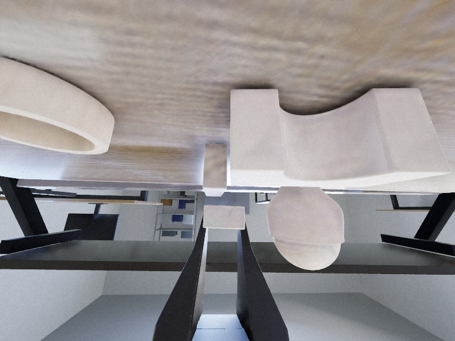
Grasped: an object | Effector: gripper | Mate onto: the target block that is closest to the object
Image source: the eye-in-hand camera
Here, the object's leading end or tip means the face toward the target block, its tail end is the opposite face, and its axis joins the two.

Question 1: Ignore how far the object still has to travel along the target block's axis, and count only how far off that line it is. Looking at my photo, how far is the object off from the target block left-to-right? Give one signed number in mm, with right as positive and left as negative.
+8.5 mm
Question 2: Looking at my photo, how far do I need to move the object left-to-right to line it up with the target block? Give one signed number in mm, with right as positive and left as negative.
-8.5 mm
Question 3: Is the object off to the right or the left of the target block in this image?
The right
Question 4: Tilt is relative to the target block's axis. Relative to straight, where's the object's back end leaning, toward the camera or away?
It's leaning toward the camera.
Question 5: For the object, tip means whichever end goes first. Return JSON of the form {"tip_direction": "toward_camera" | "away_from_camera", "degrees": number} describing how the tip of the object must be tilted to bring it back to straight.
{"tip_direction": "toward_camera", "degrees": 4}
